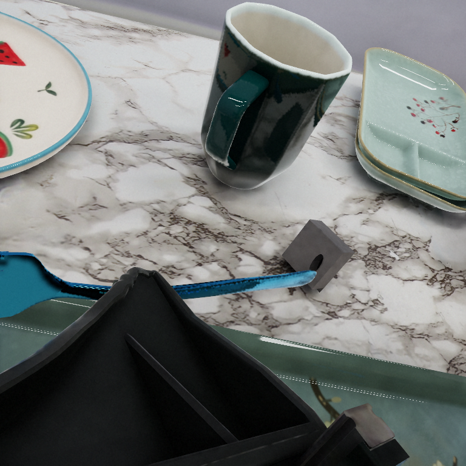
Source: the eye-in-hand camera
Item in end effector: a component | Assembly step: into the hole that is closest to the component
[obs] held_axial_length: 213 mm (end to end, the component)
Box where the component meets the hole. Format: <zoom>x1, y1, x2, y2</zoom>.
<zoom>280, 220, 380, 320</zoom>
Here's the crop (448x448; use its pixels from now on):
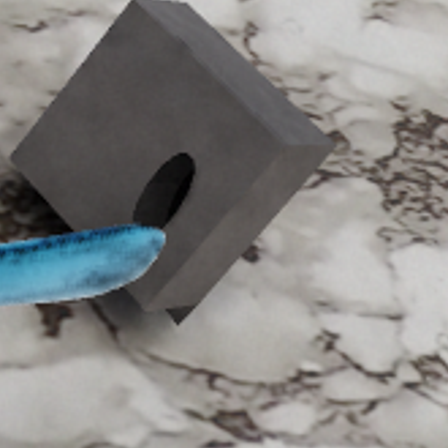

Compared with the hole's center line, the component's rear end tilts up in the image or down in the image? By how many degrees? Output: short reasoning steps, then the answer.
Leading end at (153, 254)
30 mm back along its center line: (35, 267)
If it were straight, that would be at (33, 264)
The difference has a component of 2.3 px down in the image
At about 8.27 px/mm, that's 2.3 / 8.27 = 0.3 mm
Its rear end leans asin(0.3 / 30) = 1° that way, so its leading end points up in the image
Final answer: down, 1°

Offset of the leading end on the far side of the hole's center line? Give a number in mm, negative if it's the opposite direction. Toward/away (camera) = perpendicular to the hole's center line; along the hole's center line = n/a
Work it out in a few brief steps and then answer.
Leading end at (153, 254), hole at (162, 196)
Gap along the axis ≈ 15.0 mm
Pushed straight in, it lands at (205, 249)
Its miss has a component of 37.5 px towards the camera
Scale that way ≈ 6.29 px/mm
Offset = 37.5 / 6.29 = 6.0 mm
Final answer: -6.0

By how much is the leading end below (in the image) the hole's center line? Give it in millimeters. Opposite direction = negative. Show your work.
Leading end at (153, 254), hole at (162, 196)
Gap along the axis ≈ 15.0 mm
Pushed straight in, it lands at (205, 249)
Its miss has a component of 56.0 px down in the image
Scale that way ≈ 7.03 px/mm
Offset = 56.0 / 7.03 = 8.0 mm
Final answer: 8.0

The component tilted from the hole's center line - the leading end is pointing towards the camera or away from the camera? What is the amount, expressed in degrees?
0°
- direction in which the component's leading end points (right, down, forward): [0.64, 0.03, 0.76]
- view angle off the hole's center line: 28°
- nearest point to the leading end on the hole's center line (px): (110, 198)
